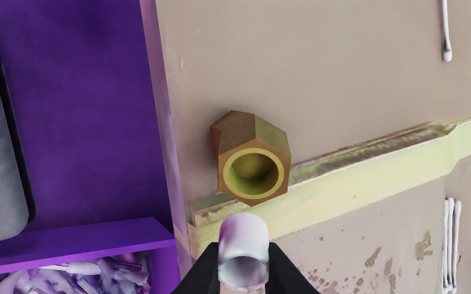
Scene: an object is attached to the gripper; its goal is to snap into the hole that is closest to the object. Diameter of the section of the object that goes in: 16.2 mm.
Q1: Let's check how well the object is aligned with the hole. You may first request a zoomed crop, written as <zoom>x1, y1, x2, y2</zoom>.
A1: <zoom>170, 100, 360, 290</zoom>
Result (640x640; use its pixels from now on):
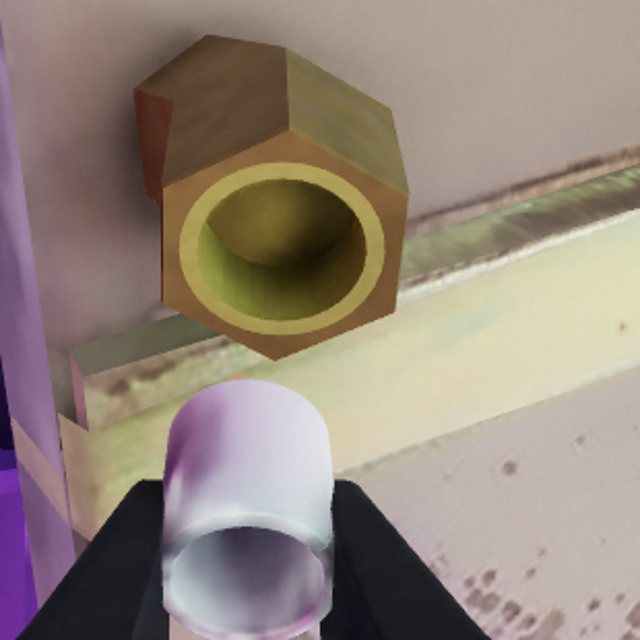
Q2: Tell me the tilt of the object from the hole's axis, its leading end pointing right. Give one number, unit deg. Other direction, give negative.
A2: 0
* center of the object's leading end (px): (248, 439)
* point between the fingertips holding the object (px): (244, 531)
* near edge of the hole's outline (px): (281, 178)
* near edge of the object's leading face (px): (247, 376)
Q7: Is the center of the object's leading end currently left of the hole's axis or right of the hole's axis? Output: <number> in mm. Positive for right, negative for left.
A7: -3.5
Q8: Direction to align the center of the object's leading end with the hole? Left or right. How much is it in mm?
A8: right, 3.5 mm
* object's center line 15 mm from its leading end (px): (247, 559)
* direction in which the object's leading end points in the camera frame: [0.03, -0.49, 0.87]
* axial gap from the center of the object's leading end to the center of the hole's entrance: 13.6 mm
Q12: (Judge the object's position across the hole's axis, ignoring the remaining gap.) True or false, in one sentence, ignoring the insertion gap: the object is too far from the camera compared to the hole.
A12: True, it is too far from the camera.
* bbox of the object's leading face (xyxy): [168, 377, 328, 498]
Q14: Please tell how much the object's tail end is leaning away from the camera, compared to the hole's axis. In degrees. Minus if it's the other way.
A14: 1
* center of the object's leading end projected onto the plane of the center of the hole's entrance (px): (249, 353)
